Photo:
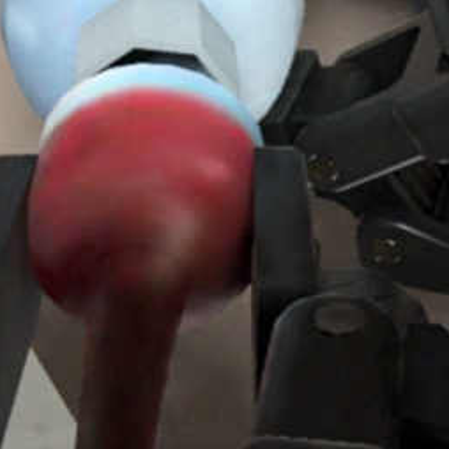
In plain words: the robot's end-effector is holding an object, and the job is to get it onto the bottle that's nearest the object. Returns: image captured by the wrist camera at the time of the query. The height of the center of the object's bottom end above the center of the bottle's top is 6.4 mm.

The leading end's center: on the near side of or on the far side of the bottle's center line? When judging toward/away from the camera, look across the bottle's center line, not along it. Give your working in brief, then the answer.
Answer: Leading end at (152, 156), bottle at (152, 117)
Gap along the axis ≈ 6.4 mm
Pushed straight on, it lands at (152, 130)
Its miss has a component of 12.8 px to the far side
Scale that way ≈ 6.16 px/mm
Offset = 12.8 / 6.16 = 2.1 mm
=> Far side
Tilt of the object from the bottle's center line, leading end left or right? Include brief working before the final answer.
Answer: Leading end at (152, 156)
30 mm back along its center line: (132, 327)
If it were straight, that would be at (153, 309)
The difference has a component of 20.7 px left
At about 8.83 px/mm, that's 20.7 / 8.83 = 2.3 mm
Its tail end leans asin(2.3 / 30) = 4° that way, so its leading end points right
=> Right
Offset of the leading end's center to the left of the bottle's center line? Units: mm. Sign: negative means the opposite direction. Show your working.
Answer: Leading end at (152, 156), bottle at (152, 117)
Gap along the axis ≈ 6.4 mm
Pushed straight on, it lands at (152, 130)
Its miss has a component of 0.1 px left
Scale that way ≈ 7.03 px/mm
Offset = 0.1 / 7.03 = 0.0 mm
=> 0.0
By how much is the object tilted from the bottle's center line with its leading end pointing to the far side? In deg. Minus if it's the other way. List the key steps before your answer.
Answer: If it were straight, the object would be seen about 34° from end-on
It's seen about 39° from end-on
Its tail end leans 39 - 34 = 5° to the far side, so its leading end points to the near side
=> -5
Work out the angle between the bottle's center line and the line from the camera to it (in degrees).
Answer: 32 degrees
